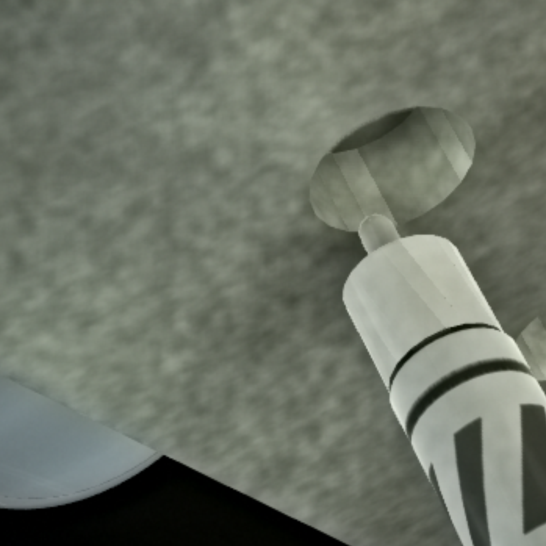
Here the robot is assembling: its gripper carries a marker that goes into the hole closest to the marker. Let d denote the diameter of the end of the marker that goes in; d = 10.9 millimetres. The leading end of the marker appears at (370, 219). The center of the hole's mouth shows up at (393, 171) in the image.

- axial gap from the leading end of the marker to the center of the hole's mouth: 2.4 mm
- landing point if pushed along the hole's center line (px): (360, 200)
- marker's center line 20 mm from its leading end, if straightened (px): (461, 390)

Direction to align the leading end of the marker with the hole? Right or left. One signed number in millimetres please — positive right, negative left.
3.9

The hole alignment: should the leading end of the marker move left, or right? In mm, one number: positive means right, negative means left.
3.9

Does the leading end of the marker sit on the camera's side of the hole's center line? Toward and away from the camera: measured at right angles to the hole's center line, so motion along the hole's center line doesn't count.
no

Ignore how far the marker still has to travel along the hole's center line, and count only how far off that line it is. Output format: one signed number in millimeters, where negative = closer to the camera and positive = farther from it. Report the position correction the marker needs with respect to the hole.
-1.5

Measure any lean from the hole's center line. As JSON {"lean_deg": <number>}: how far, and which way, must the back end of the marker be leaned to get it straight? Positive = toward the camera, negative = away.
{"lean_deg": -2}

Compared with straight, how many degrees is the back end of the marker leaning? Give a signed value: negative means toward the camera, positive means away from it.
-2°
